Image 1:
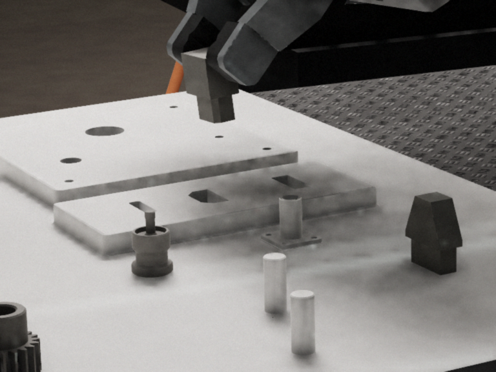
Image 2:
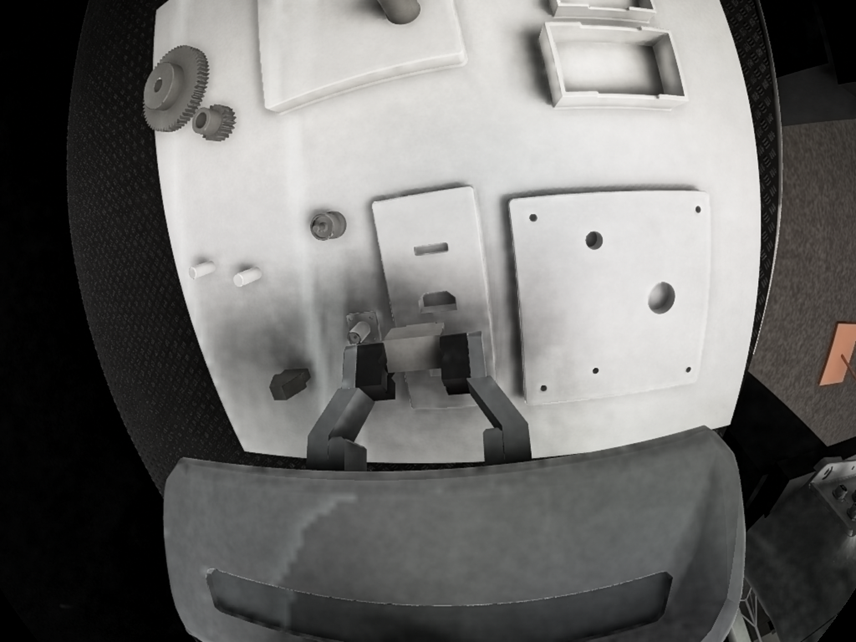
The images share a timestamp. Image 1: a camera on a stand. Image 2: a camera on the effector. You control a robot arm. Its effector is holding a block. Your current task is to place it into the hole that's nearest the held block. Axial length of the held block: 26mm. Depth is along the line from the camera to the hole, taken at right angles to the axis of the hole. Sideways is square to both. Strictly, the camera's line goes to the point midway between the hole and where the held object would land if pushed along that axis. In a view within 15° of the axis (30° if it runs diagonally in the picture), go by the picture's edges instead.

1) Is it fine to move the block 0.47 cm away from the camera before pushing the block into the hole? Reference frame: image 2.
No. That move goes the wrong way. Swing the block's tail end 5.9 degrees away from the camera, pivoting on its leading end. Move the block 0.47 cm towards the camera. Then push it straight in.
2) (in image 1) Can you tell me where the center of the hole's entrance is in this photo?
(206, 196)
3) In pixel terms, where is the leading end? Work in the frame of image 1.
(216, 118)
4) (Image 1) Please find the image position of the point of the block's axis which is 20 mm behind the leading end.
(209, 67)
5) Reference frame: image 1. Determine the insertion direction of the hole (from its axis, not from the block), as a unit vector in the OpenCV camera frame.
[0.03, 0.96, 0.27]
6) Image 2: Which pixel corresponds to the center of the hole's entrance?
(437, 302)
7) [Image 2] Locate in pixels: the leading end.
(422, 333)
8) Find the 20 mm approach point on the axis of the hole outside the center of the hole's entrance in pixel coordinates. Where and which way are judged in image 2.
(430, 315)
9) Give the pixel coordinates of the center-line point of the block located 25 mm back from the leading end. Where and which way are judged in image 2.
(414, 353)
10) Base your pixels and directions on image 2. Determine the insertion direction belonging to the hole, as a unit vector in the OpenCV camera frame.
[0.16, -0.34, 0.93]
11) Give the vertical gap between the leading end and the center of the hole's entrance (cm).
3.09 cm
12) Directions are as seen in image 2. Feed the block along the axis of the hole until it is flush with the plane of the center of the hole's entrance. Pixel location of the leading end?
(433, 310)
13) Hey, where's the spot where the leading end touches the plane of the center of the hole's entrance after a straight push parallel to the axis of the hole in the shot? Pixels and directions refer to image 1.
(218, 196)
